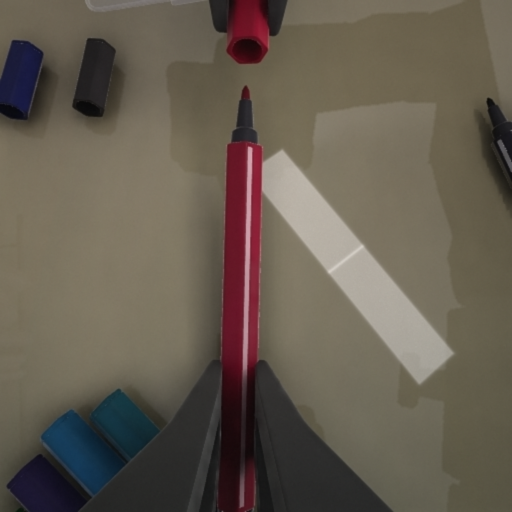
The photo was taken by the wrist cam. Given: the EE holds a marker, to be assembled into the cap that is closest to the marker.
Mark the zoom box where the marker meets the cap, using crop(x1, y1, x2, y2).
crop(190, 40, 380, 230)
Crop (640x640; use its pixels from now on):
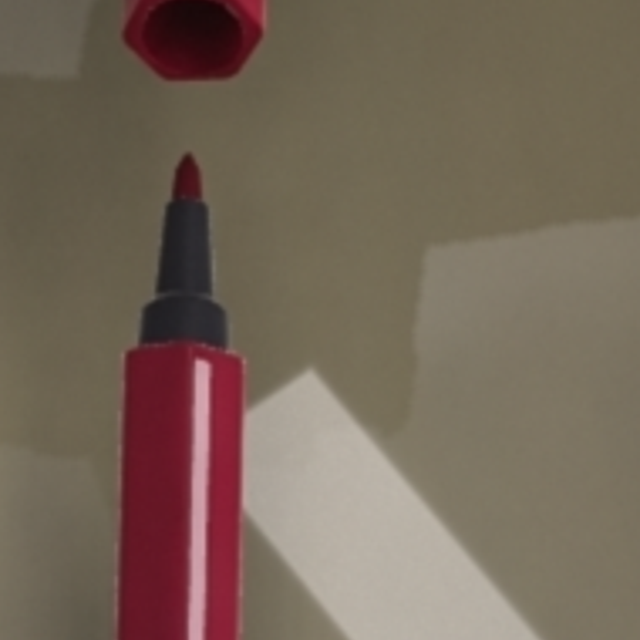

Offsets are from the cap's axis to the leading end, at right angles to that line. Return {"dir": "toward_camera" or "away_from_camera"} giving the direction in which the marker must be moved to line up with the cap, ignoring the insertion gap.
{"dir": "toward_camera"}

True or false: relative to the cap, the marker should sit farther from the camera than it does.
False

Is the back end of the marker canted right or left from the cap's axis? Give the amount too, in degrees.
right, 1°

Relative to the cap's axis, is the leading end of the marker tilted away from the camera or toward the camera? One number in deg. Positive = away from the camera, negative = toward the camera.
-11

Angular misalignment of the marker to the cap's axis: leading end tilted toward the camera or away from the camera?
toward

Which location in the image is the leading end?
(188, 152)

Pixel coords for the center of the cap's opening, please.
(192, 37)

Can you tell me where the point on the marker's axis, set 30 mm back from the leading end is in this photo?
(179, 513)

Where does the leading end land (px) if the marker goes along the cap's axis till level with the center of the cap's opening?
(191, 72)
